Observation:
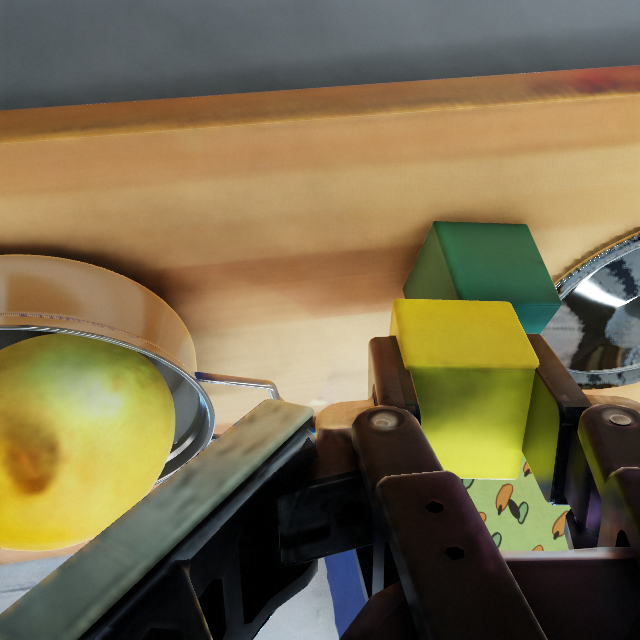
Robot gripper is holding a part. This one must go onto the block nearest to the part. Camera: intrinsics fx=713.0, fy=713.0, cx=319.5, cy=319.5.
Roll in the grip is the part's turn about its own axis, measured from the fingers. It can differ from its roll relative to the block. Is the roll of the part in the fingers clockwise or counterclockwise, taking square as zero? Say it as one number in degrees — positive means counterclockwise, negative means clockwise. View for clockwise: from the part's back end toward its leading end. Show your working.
Across its leading end, its midline runs from (387, 351) to (500, 354)
Square in the fingers, that would run from (386, 353) to (501, 351)
So it's rolled about 3° clockwise
Answer: -3
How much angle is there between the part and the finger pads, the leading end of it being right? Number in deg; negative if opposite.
0
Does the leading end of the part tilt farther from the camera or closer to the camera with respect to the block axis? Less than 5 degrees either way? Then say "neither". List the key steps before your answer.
If it were straight, the part would be seen about 59° from end-on
It's seen about 35° from end-on
Its back end leans 59 - 35 = 24° closer to the camera, so its leading end points farther from the camera
Answer: farther
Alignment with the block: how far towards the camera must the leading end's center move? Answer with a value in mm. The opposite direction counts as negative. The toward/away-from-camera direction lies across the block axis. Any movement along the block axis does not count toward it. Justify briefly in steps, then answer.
Leading end at (443, 352), block at (491, 337)
Gap along the axis ≈ 8.9 mm
Pushed straight on, it lands at (435, 324)
Its miss has a component of 29.9 px closer to the camera
Scale that way ≈ 2.03 px/mm
Offset = 29.9 / 2.03 = 14.7 mm
Answer: -14.7
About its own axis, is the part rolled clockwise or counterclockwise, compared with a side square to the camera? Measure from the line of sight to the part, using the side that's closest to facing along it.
clockwise
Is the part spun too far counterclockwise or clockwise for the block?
Counterclockwise
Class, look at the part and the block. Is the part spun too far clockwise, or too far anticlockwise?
anticlockwise
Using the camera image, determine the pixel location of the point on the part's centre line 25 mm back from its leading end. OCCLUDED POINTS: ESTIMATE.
(461, 415)
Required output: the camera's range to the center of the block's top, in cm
19.9 cm
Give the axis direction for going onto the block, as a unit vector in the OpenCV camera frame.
[-0.15, -0.79, 0.59]
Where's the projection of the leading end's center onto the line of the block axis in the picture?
(501, 365)
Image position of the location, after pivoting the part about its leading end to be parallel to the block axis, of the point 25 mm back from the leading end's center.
(471, 442)
